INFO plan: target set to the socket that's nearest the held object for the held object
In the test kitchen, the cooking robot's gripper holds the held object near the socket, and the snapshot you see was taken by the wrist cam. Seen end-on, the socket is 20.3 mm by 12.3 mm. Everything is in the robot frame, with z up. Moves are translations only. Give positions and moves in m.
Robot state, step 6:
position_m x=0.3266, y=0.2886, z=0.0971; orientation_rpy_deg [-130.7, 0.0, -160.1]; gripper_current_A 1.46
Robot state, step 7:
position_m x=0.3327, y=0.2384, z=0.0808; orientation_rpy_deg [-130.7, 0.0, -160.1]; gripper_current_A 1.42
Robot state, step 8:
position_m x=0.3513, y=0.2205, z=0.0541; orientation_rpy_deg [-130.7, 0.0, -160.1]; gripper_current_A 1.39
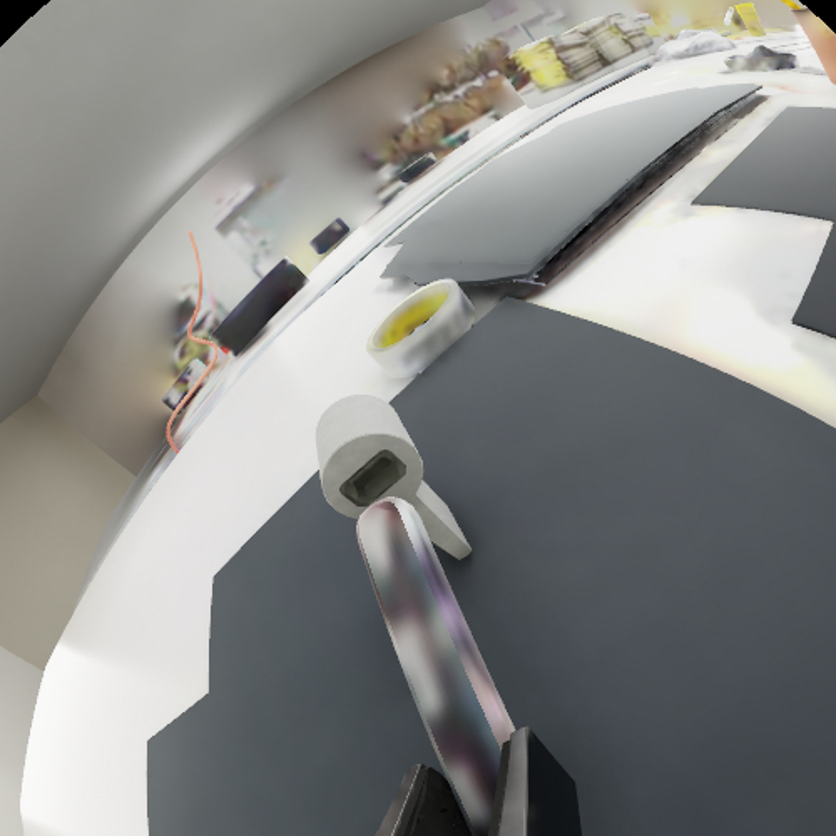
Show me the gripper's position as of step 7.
x=0.3327, y=0.2384, z=0.0808
